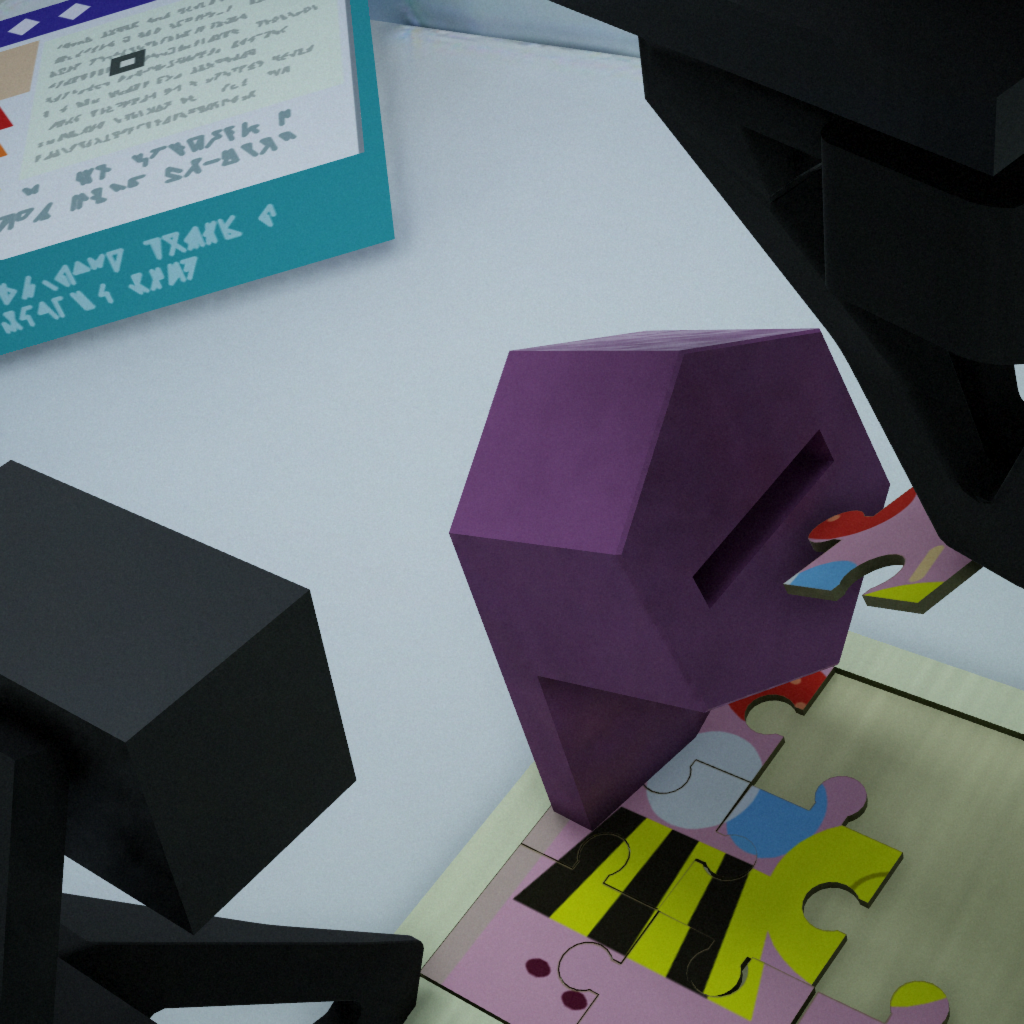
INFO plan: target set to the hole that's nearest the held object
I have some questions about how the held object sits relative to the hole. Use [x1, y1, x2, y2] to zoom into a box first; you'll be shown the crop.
[584, 270, 1024, 710]
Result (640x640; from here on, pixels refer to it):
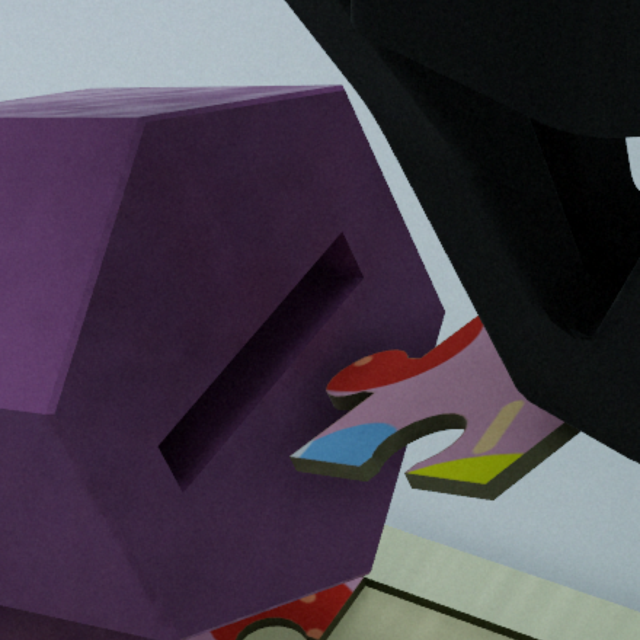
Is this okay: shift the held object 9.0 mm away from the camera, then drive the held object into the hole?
Not yet. That move goes the wrong way. Tilt the held object's rear end 15° away from the camera, pivoting on its leading end. Roll it 7° counterclockwise, as seen from its rear end. Shift the held object 9.0 mm toward the camera. Then push it straight in.
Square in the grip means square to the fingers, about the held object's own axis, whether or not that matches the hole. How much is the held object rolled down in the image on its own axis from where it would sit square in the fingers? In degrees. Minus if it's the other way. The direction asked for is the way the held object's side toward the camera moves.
-1
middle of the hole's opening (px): (264, 358)
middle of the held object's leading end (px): (343, 378)
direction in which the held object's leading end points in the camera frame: [-0.43, -0.03, 0.90]
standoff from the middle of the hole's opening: 3.0 mm
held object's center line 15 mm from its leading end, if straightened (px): (464, 390)
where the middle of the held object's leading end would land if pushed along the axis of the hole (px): (320, 376)
